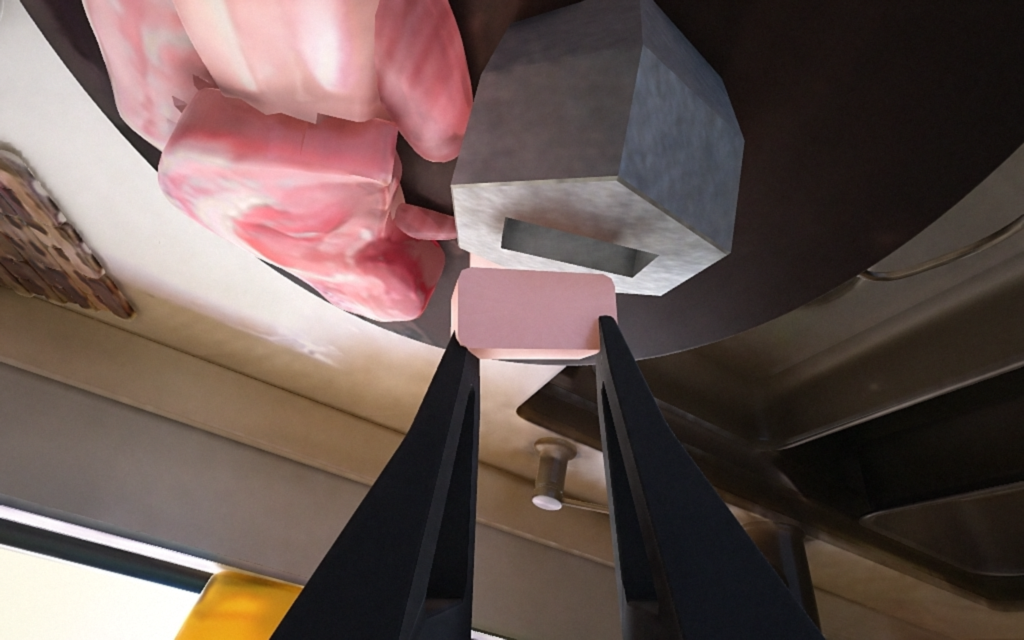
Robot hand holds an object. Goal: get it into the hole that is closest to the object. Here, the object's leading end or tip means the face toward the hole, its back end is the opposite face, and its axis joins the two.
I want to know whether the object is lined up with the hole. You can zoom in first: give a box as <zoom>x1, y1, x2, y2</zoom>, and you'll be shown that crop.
<zoom>310, 30, 730, 450</zoom>
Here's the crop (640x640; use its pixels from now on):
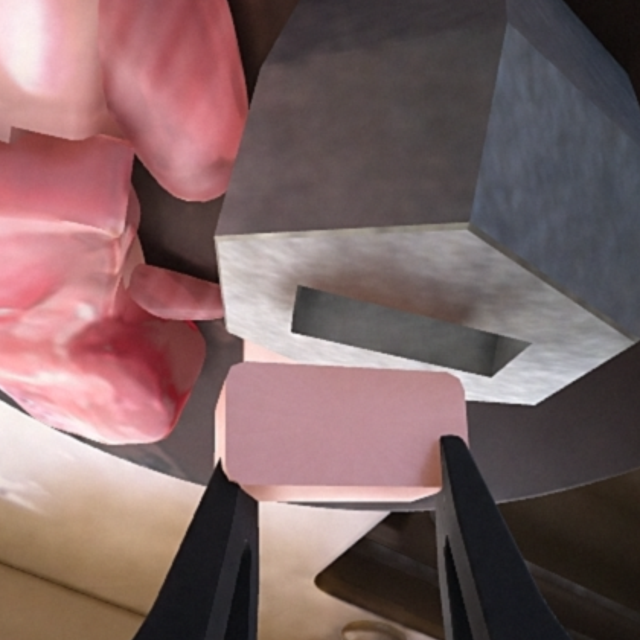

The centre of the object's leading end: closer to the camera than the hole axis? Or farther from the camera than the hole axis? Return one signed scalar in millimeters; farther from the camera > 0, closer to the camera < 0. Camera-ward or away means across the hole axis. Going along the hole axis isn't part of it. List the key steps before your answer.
Leading end at (333, 384), hole at (401, 336)
Gap along the axis ≈ 12.1 mm
Pushed straight in, it lands at (347, 320)
Its miss has a component of 5.1 px closer to the camera
Scale that way ≈ 2.21 px/mm
Offset = 5.1 / 2.21 = 2.3 mm
Final answer: -2.3

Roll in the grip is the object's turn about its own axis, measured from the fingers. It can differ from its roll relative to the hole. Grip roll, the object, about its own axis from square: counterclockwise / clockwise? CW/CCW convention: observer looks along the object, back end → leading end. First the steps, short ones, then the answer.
Across its leading end, its midline runs from (222, 380) to (436, 389)
Square in the fingers, that would run from (224, 389) to (444, 380)
So it's rolled about 17° clockwise
Final answer: Clockwise

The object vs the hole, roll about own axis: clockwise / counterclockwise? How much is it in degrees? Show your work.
Across its leading end, its midline runs from (222, 380) to (436, 389)
Matched to the hole, that would run from (222, 384) to (441, 385)
So it's rolled about 8° clockwise
Final answer: Clockwise, 8°

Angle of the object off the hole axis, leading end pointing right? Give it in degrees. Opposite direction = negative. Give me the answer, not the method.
-14

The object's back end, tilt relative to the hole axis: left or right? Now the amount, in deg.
Right, 14°

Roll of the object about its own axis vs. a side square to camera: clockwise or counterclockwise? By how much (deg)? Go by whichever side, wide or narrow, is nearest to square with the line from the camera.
Clockwise, 15°

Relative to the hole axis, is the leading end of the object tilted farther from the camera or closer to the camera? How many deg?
Closer, 1°

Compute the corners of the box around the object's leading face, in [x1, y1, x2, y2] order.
[217, 360, 461, 404]

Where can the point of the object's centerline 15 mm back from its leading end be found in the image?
(335, 470)

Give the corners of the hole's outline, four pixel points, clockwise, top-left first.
(296, 284), (533, 341), (488, 379), (290, 332)

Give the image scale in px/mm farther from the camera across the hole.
2.2

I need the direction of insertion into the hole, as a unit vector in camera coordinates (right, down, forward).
[0.22, -0.95, 0.21]

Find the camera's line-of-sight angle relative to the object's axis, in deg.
73°

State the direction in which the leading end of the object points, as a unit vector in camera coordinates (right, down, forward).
[-0.02, -0.98, 0.20]

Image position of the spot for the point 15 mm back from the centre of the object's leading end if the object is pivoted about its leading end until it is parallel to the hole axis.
(314, 468)
